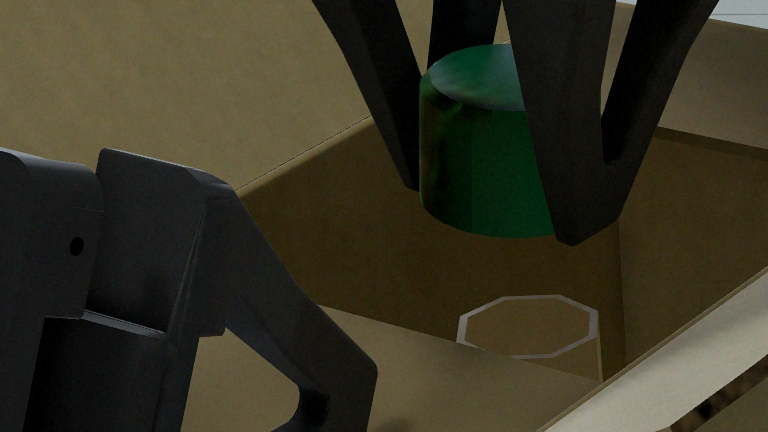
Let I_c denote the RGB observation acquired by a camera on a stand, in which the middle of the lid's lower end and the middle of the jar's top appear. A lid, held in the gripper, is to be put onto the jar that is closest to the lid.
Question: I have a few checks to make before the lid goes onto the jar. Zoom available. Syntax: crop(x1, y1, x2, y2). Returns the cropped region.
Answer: crop(250, 22, 660, 432)
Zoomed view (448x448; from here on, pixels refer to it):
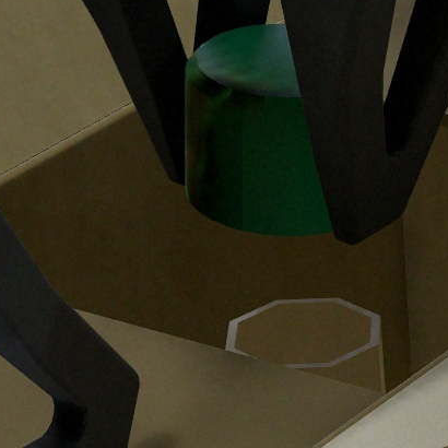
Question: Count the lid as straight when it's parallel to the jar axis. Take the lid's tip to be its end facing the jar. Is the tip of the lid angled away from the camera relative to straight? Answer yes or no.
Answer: yes
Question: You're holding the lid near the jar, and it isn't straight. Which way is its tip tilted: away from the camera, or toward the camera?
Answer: away
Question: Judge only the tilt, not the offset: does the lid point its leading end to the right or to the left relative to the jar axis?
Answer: left
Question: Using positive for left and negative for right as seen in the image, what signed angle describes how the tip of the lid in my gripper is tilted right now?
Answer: 5°
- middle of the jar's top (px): (303, 331)
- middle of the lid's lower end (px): (282, 191)
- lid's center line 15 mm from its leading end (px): (285, 106)
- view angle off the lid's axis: 64 degrees
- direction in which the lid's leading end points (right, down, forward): [0.00, 0.89, 0.45]
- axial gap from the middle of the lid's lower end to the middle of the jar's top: 25.8 mm
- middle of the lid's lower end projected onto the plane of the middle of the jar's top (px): (293, 335)
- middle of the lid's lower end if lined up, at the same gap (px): (292, 187)
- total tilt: 6 degrees
